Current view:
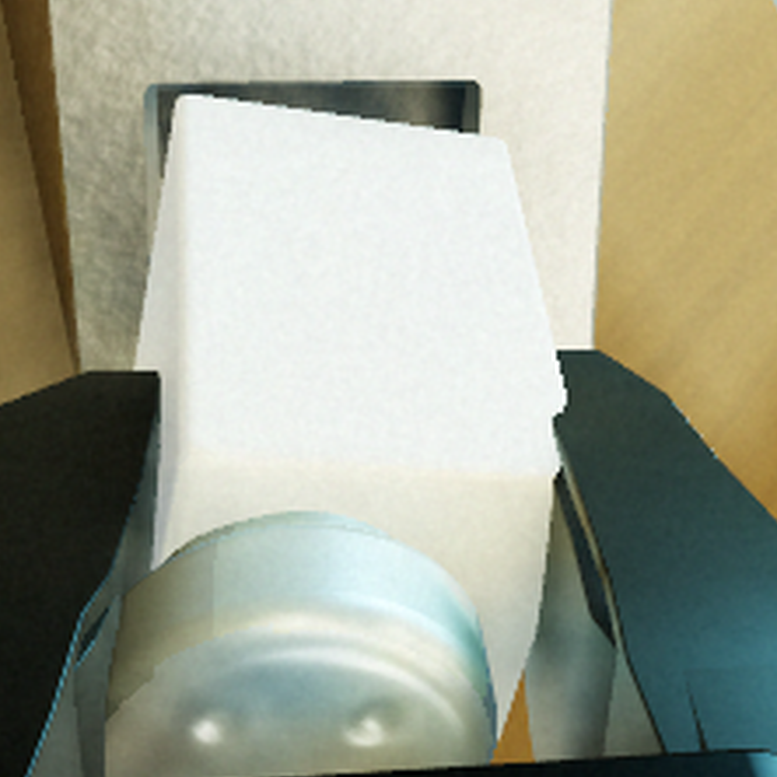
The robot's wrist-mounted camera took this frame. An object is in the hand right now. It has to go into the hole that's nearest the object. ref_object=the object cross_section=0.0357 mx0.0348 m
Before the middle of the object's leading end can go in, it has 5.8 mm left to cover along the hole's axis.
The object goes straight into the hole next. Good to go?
No. Swing the object's tail end 8° nearer to the camera, pivoting on its leading end. Turn it 10° anticlockwise, as seen from its tail end. Then guide it straight in.
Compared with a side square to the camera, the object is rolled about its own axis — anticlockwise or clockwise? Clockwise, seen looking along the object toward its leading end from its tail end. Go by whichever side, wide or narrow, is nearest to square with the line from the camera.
Clockwise
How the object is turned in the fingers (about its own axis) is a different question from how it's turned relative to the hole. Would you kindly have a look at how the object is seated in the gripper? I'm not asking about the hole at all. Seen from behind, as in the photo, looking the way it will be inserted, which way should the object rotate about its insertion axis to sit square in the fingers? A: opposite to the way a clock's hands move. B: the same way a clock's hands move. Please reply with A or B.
A
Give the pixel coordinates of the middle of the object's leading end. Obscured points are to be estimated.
(317, 255)
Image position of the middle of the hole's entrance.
(315, 238)
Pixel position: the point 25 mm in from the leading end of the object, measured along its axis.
(325, 388)
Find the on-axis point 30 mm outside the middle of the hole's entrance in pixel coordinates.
(323, 353)
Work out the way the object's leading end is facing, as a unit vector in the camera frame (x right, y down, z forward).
[-0.18, -0.44, 0.88]
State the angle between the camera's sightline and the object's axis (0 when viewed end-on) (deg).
30
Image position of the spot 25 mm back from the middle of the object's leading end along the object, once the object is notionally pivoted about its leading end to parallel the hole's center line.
(324, 356)
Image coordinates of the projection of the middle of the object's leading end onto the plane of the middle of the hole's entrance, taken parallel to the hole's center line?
(316, 236)
